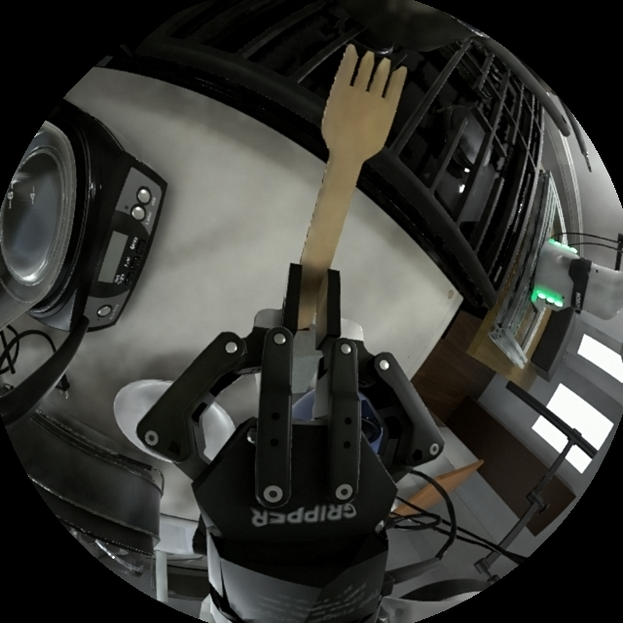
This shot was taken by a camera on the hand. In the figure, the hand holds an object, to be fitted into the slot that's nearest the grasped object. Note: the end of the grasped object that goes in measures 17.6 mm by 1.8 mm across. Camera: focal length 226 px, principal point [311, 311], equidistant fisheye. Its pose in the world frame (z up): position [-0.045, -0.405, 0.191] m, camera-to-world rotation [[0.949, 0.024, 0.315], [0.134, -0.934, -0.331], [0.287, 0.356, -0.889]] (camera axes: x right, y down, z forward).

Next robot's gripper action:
Turn the object 2.7° anticlockwise, as seen from its back end. Then guide it straight in.
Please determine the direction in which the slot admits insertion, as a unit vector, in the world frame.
[0.00, -0.91, -0.41]
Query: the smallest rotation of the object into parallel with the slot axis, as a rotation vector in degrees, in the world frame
[-1, 0, -1]
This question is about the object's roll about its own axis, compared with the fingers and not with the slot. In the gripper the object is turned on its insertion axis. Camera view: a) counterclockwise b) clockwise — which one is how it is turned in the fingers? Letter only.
a
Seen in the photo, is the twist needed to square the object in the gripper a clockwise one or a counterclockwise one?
It's a clockwise twist.
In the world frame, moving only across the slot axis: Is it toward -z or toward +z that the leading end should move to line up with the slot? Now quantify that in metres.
0.000 m
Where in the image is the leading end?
[297, 328]
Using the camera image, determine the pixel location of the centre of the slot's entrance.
[297, 329]
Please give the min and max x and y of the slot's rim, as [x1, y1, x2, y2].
[283, 327, 310, 330]
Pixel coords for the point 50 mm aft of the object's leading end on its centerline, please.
[314, 268]
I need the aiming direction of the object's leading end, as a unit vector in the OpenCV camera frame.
[-0.23, 0.69, 0.68]
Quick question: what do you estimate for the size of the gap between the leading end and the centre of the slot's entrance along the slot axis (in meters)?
0.001 m
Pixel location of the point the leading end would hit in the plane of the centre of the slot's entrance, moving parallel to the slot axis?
[297, 329]
